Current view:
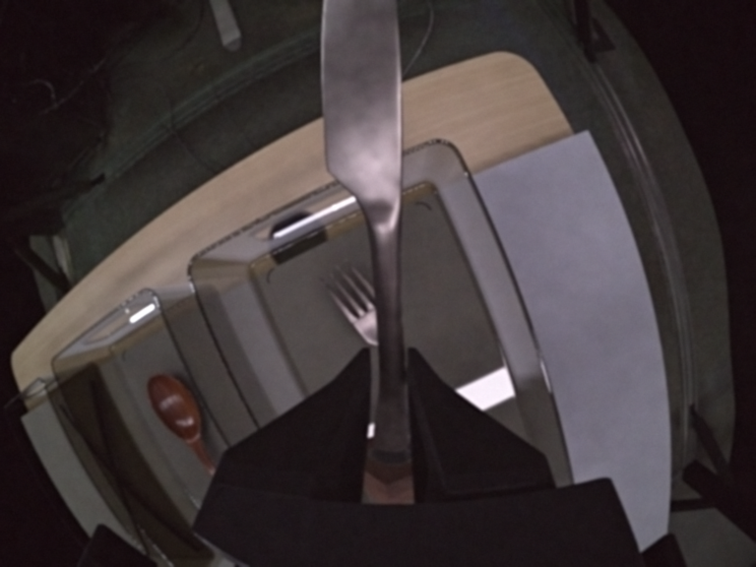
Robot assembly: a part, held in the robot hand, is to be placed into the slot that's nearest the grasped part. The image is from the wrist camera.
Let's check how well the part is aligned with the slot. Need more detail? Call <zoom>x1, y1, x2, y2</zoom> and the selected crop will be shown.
<zoom>340, 370, 460, 490</zoom>
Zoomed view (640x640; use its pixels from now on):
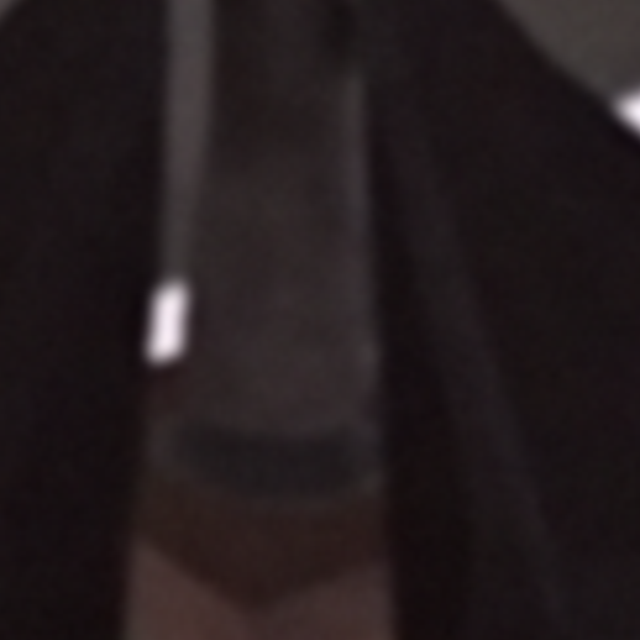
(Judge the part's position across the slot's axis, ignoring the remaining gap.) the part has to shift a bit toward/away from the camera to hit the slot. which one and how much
away, 3 mm
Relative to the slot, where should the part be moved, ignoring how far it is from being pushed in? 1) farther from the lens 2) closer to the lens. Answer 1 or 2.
1
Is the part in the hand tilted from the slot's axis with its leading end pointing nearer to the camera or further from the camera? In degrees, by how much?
nearer, 5 deg
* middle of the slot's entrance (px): [271, 454]
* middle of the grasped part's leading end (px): [273, 427]
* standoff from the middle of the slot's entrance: 13 mm
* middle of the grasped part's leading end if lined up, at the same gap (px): [266, 402]
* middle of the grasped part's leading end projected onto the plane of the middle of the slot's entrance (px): [278, 479]
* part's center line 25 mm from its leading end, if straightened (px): [262, 302]
